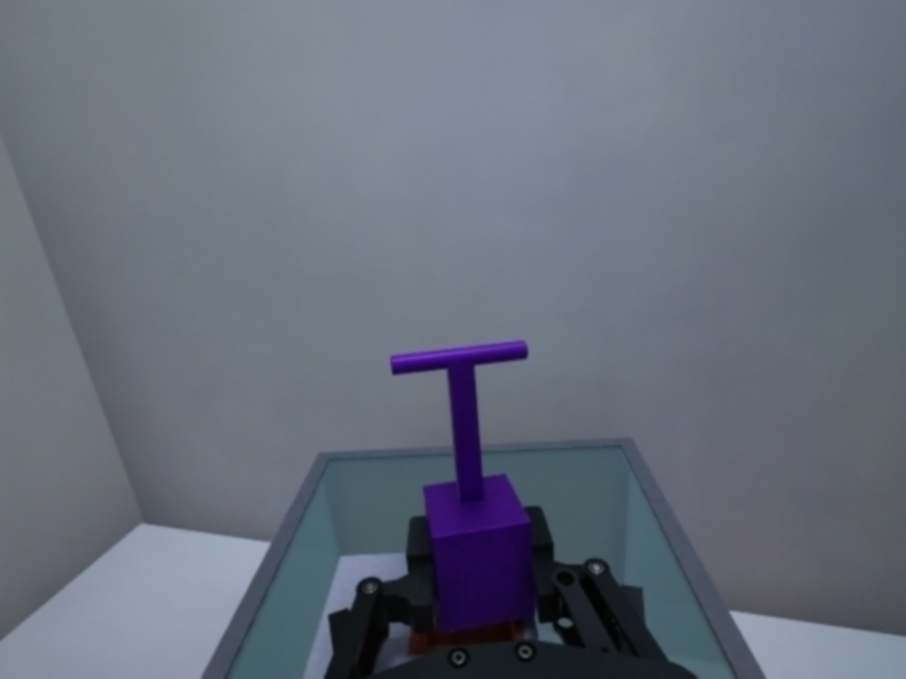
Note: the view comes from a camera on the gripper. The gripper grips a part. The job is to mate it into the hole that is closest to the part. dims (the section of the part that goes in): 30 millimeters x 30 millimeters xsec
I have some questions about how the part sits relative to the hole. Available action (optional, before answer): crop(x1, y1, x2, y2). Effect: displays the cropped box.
crop(170, 139, 710, 679)
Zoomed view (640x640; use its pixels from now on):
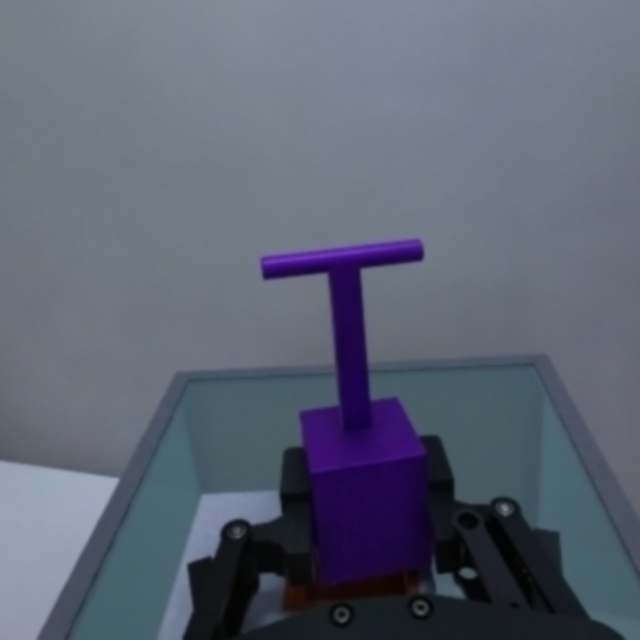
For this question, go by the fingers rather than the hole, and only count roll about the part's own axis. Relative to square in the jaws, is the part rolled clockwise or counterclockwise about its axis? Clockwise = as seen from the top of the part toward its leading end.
counterclockwise
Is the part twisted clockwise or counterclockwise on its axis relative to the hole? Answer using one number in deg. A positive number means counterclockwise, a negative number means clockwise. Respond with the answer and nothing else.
10
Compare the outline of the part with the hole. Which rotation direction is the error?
Counterclockwise
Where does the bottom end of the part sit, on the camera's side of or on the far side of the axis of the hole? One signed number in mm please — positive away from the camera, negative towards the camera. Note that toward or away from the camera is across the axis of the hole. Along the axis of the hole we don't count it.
0.1
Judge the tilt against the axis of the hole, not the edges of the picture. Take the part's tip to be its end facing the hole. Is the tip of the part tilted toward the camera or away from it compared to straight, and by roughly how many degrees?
Toward the camera, 7°
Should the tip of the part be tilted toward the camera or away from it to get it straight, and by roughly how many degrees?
Away from the camera, 7°
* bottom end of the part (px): (366, 536)
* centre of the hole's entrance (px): (350, 550)
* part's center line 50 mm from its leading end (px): (353, 376)
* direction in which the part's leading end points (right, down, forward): [0.08, 0.97, 0.23]
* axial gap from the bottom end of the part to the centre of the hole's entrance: 4.7 mm
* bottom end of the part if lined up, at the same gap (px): (349, 537)
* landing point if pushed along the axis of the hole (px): (367, 548)
